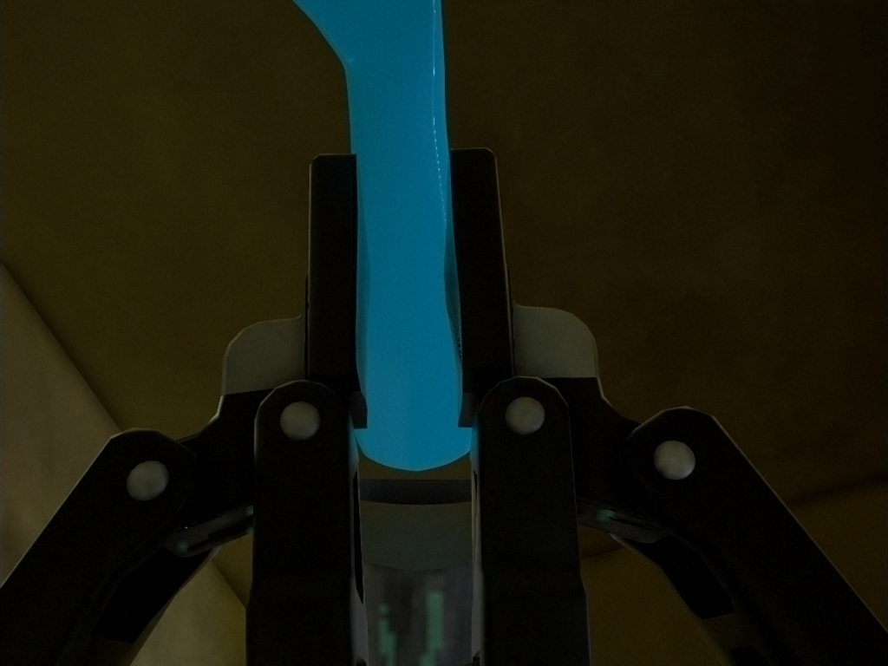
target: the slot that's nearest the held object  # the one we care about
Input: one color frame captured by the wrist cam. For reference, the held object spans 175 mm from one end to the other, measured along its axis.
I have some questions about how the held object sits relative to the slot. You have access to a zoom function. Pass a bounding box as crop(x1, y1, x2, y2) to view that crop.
crop(220, 90, 750, 620)
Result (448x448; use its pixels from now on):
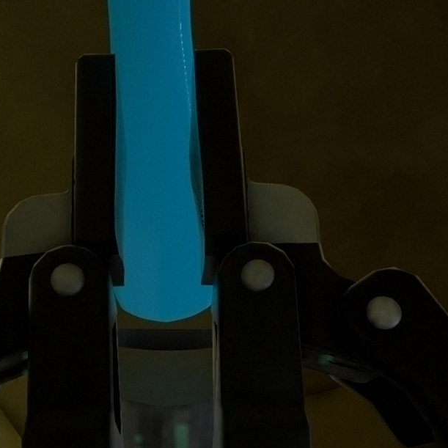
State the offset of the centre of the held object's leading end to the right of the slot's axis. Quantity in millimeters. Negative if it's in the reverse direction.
0
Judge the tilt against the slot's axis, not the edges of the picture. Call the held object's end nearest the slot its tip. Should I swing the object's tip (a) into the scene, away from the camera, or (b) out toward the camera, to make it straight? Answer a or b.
b
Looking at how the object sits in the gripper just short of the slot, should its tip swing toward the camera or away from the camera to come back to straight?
Its tip should swing 9.9° toward the camera.
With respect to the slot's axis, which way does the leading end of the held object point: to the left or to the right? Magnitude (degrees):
right, 3.2 deg
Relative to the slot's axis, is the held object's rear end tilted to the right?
no
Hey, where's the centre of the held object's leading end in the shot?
[167, 315]
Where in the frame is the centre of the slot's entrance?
[167, 339]
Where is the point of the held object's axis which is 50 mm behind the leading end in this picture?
[157, 164]
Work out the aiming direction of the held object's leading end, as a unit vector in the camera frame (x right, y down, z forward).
[0.02, 0.74, 0.68]
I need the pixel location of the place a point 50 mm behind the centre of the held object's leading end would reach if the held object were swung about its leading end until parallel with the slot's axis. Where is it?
[171, 142]
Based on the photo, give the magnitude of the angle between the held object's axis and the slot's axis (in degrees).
10.4 deg
